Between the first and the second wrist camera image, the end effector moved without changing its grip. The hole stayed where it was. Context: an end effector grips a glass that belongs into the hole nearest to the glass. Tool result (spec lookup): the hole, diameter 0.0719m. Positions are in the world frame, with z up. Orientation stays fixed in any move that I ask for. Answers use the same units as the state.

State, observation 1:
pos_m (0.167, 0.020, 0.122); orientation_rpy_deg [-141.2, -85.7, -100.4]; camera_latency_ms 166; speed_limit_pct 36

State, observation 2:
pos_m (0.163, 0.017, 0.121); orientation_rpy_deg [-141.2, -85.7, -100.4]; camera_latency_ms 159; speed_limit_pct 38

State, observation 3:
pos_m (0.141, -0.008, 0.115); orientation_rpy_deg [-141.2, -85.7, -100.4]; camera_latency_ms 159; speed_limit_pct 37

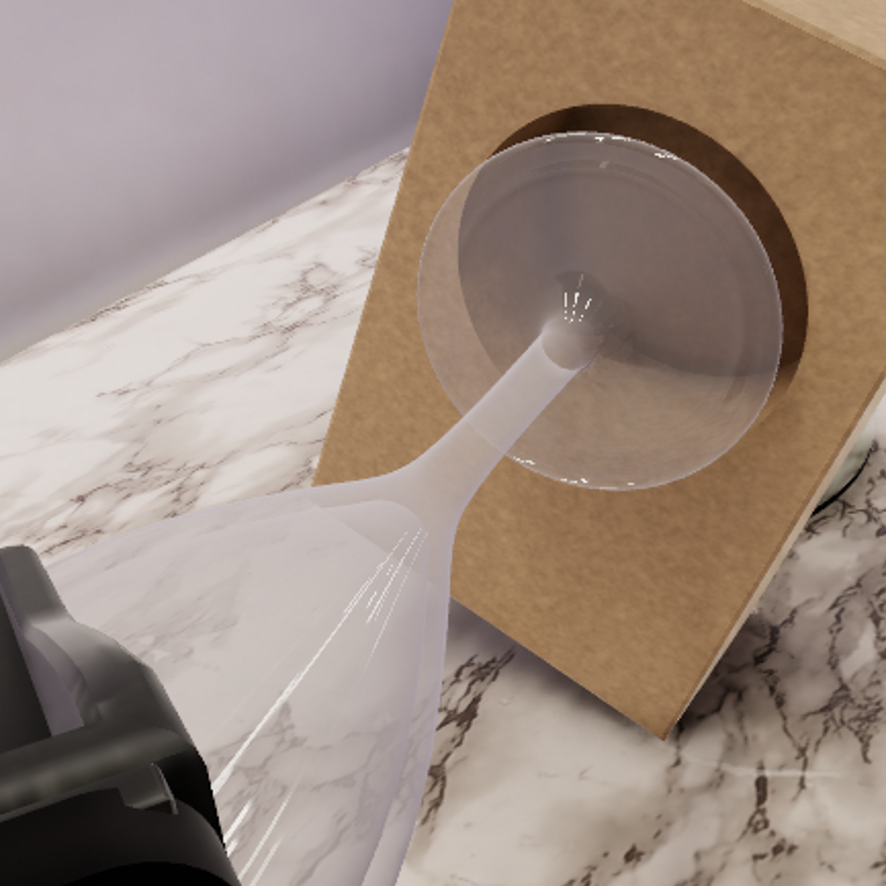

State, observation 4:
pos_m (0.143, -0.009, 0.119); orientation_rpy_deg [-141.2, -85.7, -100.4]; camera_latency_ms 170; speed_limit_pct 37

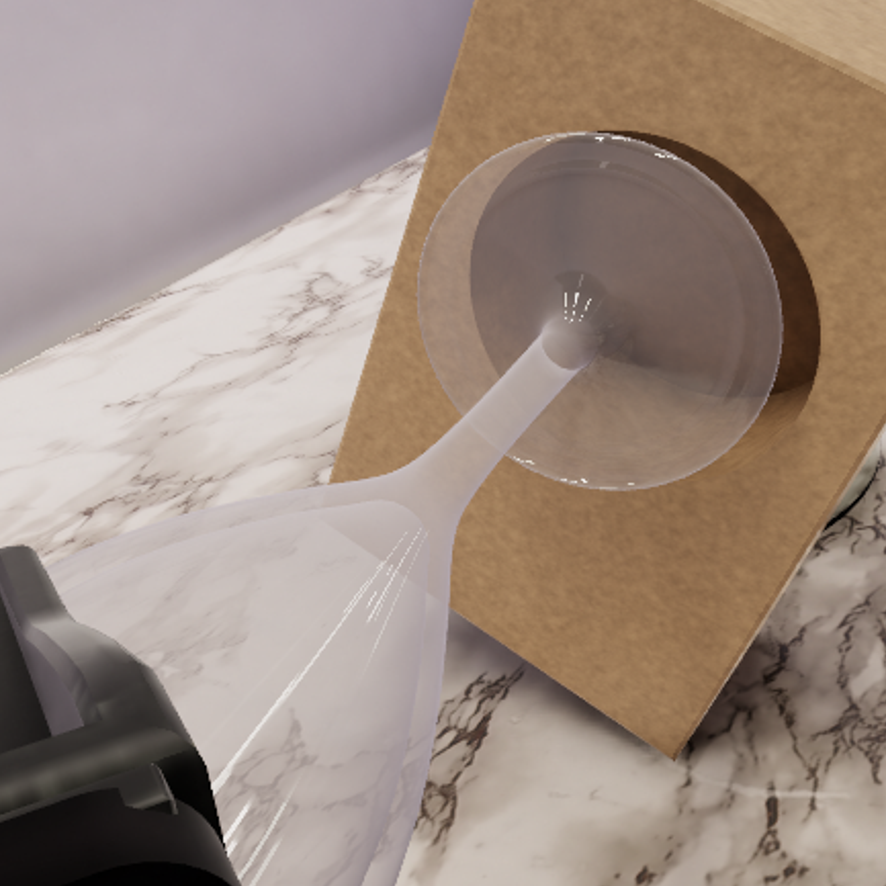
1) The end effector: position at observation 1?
(0.167, 0.020, 0.122)
